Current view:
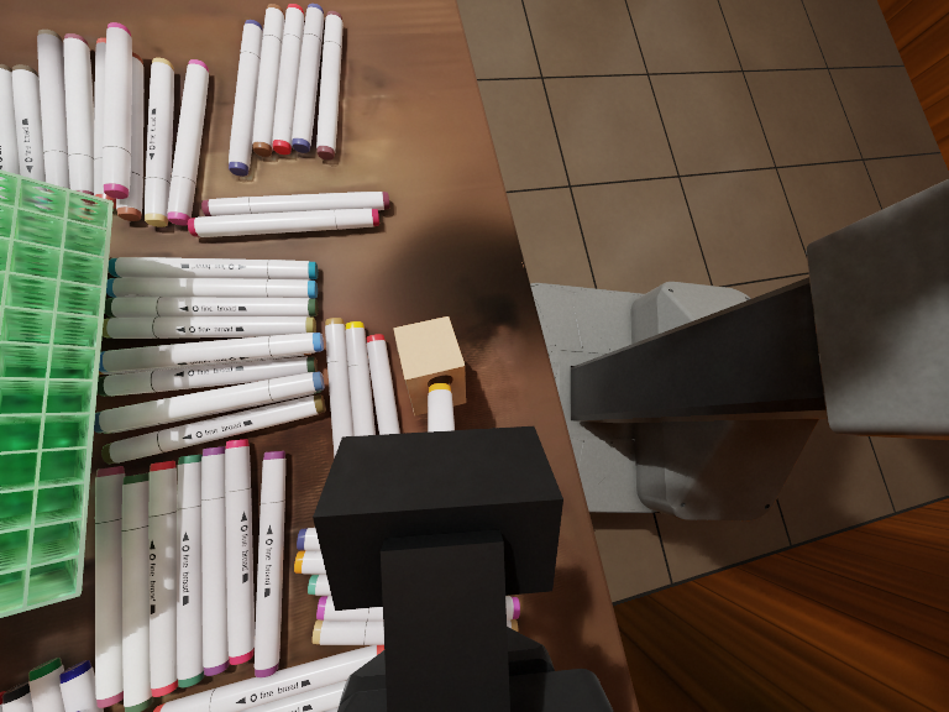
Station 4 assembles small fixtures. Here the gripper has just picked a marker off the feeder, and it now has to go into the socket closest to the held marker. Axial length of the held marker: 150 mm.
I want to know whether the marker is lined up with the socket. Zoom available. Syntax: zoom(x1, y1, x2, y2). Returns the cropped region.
zoom(380, 330, 510, 460)
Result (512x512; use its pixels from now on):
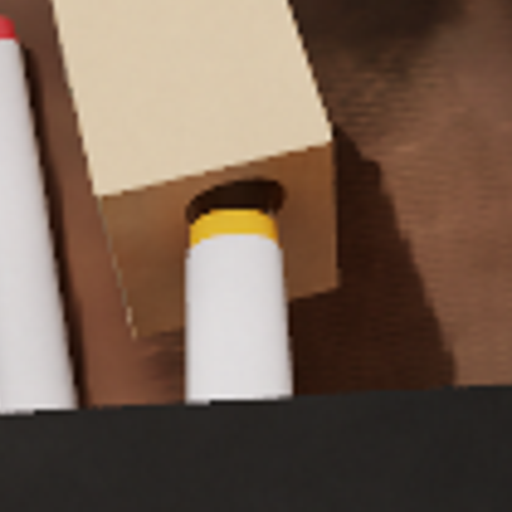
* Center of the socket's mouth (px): x=236, y=205
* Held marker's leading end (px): x=233, y=228
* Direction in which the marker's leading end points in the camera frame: [-0.09, -0.79, 0.60]
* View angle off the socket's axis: 58 degrees
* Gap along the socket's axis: 2 mm
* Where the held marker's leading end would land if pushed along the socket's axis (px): x=231, y=219
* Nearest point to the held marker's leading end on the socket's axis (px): x=238, y=214
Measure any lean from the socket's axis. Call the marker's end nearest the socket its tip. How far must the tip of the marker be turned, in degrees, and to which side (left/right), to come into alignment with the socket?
11 degrees, left
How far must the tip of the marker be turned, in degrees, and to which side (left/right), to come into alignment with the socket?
11 degrees, left
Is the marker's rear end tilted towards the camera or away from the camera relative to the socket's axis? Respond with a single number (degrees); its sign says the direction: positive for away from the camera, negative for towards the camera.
-2
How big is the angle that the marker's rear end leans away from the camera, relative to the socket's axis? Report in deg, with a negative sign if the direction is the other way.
-2
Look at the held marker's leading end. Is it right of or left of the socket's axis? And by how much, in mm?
Left, 1 mm
